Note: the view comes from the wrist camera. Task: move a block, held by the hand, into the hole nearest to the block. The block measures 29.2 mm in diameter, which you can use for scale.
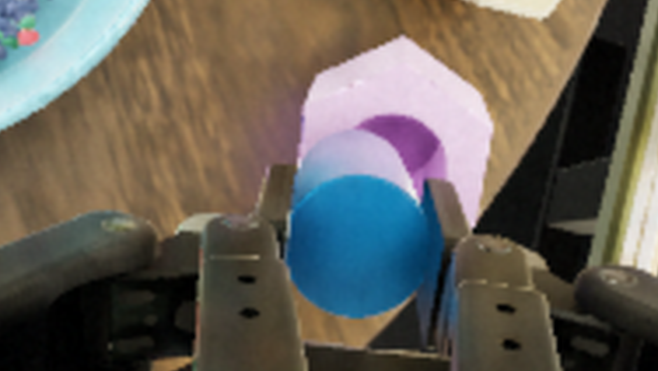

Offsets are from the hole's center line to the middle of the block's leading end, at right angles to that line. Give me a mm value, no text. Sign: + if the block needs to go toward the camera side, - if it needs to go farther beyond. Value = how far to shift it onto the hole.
4.3

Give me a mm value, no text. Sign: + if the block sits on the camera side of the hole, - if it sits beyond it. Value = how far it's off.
-4.3

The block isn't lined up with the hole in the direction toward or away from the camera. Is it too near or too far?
Too far

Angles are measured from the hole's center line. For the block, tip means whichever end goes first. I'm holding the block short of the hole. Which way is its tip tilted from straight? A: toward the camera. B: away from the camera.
B

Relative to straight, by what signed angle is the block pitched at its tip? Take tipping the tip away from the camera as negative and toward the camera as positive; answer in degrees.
-8°

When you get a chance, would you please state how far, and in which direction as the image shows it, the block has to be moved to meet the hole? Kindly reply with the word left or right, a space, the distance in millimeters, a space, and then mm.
right 10.0 mm

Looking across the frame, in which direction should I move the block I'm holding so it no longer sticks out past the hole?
To the right.

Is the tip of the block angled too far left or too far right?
Too far left

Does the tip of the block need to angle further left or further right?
Further right
